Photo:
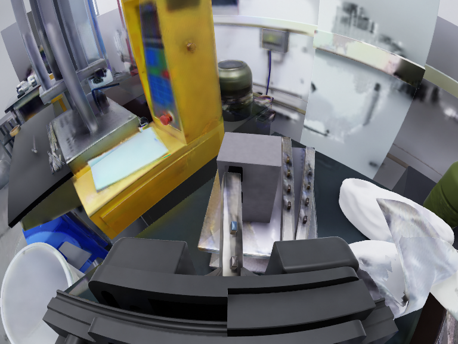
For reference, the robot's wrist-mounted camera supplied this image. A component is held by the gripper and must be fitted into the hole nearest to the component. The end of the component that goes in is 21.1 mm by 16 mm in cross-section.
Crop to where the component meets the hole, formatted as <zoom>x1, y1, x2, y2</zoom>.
<zoom>190, 160, 290, 260</zoom>
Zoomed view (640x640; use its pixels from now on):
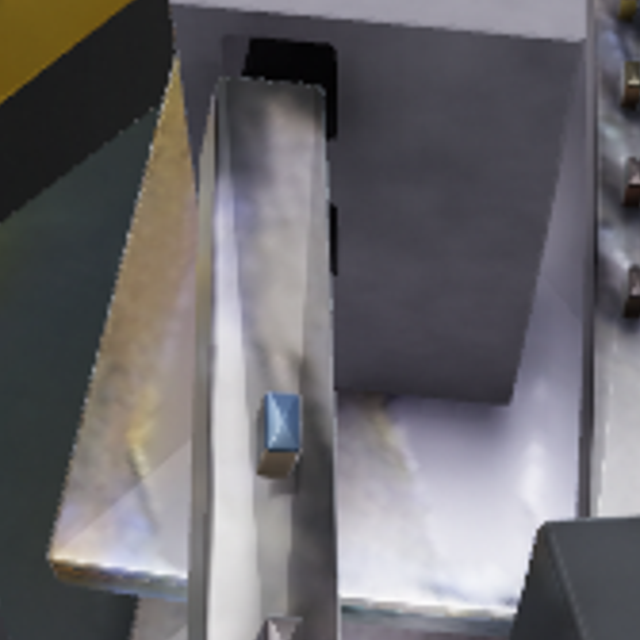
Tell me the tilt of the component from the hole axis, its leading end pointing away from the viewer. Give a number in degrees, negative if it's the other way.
0
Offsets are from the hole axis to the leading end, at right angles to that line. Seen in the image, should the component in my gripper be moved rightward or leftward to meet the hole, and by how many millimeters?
Rightward, 2.0 mm
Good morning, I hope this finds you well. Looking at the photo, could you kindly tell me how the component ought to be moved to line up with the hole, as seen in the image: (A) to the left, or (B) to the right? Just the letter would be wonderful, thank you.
B
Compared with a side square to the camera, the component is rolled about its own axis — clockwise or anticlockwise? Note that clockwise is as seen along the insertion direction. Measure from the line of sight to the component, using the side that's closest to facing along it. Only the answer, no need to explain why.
Clockwise
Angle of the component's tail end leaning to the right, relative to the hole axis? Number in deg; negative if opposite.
+10
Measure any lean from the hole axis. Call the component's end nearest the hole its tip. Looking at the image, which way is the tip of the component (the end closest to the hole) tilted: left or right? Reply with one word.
left
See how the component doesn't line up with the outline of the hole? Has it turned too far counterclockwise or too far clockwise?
clockwise
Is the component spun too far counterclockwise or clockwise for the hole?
Clockwise
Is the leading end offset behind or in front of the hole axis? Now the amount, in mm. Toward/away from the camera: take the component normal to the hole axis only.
Behind, 0.6 mm
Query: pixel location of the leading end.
(260, 120)
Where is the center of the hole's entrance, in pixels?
(280, 89)
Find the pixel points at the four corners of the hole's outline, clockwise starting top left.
(219, 33), (336, 44), (337, 142), (229, 130)
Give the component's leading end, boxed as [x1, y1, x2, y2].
[200, 71, 324, 165]
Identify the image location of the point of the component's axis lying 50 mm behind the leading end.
(260, 418)
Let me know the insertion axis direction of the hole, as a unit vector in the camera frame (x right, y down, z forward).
[0.18, -0.74, 0.65]
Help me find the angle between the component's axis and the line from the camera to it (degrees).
52°
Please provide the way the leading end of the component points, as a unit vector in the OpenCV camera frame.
[0.00, -0.76, 0.64]
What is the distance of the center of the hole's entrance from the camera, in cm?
21.2 cm
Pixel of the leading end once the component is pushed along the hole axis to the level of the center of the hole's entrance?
(267, 89)
